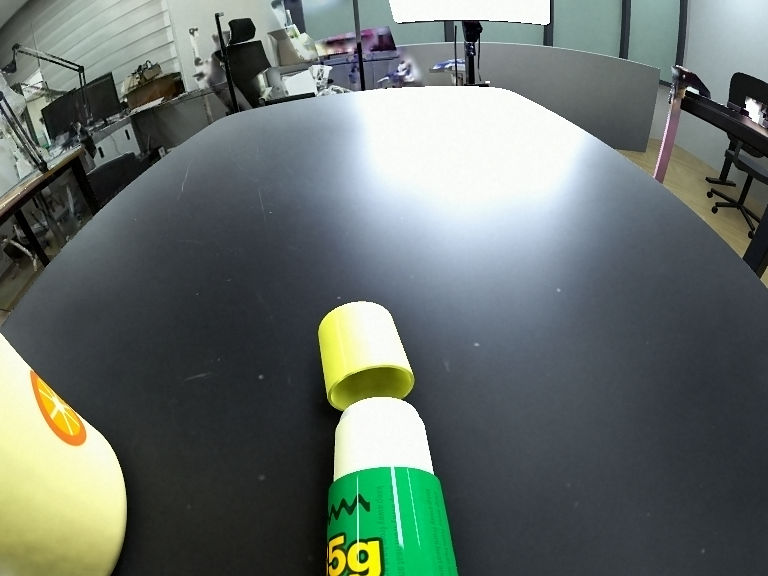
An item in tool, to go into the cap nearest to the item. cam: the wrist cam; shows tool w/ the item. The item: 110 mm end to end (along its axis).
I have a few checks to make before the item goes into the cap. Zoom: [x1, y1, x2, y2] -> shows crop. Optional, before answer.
[260, 236, 600, 576]
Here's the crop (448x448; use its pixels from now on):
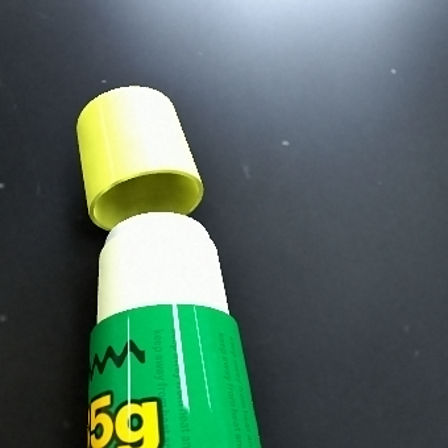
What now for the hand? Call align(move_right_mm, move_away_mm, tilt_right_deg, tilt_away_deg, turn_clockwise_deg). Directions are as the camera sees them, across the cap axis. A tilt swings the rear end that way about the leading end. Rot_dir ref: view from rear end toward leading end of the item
align(0.1, 2.0, 8, 13, 0)
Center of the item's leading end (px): [157, 244]
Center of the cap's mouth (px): [147, 205]
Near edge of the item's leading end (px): [150, 210]
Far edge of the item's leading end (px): [163, 273]
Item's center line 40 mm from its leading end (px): [170, 405]
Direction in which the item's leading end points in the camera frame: [-0.07, -0.48, 0.87]
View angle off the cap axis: 60 deg
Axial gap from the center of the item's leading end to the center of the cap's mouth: 1.27 cm
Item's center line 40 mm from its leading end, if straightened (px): [204, 407]
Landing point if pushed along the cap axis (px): [145, 201]
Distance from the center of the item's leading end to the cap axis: 0.20 cm
